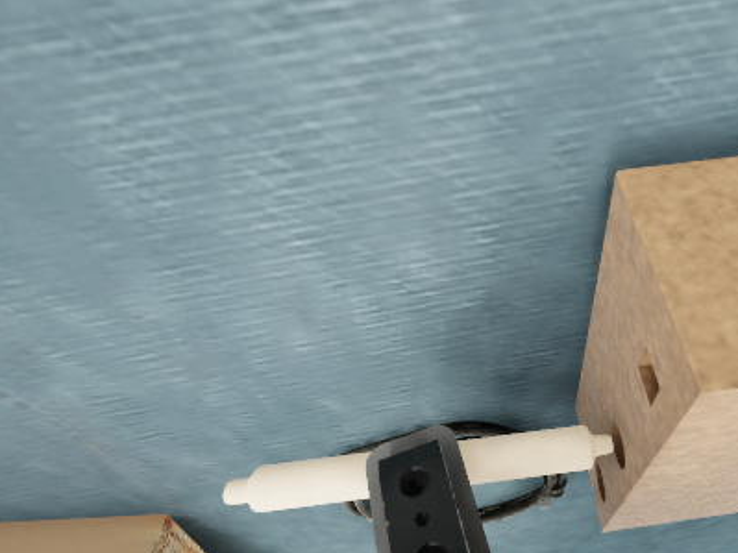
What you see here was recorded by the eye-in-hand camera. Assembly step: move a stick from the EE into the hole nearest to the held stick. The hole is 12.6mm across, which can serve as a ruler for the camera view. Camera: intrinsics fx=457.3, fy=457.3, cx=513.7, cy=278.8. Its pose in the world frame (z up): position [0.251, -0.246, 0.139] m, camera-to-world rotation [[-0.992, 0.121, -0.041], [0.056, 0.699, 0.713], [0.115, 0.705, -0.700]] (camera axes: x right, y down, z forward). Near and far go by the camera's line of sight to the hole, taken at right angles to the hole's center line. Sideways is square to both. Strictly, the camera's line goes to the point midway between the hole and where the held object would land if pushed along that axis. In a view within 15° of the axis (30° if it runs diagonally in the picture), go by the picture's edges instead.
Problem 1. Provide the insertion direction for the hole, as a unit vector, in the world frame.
[-1.00, 0.00, 0.00]
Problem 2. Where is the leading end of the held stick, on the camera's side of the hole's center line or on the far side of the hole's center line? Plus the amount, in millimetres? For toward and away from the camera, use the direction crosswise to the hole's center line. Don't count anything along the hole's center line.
Hard to tell from this view: somewhere between 4 mm to the camera's side and 7 mm to the far side. I'd look again from closer, or from another side.
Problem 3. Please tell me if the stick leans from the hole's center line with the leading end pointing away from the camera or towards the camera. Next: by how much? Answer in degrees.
1° away
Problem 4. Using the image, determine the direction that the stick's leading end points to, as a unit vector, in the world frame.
[-1.00, 0.01, 0.01]
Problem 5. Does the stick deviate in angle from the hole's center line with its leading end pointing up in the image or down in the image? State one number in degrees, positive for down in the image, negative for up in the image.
1
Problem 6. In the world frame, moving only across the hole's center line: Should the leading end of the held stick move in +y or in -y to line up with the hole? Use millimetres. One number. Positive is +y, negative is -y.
2
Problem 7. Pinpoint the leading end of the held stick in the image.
[612, 443]
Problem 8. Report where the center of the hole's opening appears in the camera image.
[617, 444]
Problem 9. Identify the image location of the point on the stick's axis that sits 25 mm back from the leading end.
[517, 455]
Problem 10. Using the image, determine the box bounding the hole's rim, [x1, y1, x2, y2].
[611, 419, 625, 469]
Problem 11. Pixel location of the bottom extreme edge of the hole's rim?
[622, 469]
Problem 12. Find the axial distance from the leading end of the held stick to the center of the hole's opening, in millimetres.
2
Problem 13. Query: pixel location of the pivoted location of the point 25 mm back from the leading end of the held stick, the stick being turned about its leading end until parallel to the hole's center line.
[518, 456]
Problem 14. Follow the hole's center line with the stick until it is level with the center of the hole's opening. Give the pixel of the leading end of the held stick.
[618, 442]
